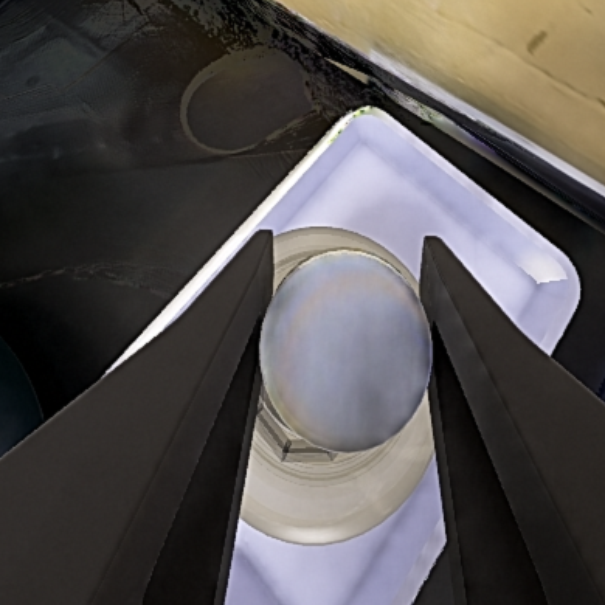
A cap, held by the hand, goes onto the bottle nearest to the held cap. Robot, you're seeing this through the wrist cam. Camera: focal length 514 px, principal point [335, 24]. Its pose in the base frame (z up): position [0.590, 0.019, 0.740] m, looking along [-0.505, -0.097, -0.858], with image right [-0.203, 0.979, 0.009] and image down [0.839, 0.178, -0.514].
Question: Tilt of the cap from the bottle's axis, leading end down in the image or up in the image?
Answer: Up
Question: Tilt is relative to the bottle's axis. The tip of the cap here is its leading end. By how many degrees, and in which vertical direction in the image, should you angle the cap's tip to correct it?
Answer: 4° down
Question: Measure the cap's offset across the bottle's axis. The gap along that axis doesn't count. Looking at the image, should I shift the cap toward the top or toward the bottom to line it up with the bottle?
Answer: Shift it toward the bottom of the image.
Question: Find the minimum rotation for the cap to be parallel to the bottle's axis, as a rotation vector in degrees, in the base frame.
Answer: [0, -4, 0]
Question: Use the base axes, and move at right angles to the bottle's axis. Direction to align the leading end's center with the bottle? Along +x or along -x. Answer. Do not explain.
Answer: +x
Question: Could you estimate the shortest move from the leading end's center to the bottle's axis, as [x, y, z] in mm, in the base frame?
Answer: [10.4, -5.5, 0.0]
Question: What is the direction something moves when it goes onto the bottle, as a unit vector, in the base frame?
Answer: [0.00, 0.00, -1.00]
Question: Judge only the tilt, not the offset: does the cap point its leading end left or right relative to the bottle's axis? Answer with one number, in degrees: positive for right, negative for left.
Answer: 1
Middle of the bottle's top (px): [307, 387]
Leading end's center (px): [344, 335]
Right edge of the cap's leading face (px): [426, 335]
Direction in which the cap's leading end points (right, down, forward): [0.01, 0.45, 0.89]
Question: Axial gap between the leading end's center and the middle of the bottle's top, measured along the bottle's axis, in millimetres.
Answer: Hard to tell when looking along the axis: roughly 5 to 19 mm. A side view would help.
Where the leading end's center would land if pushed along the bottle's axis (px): [343, 335]
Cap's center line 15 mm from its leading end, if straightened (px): [347, 336]
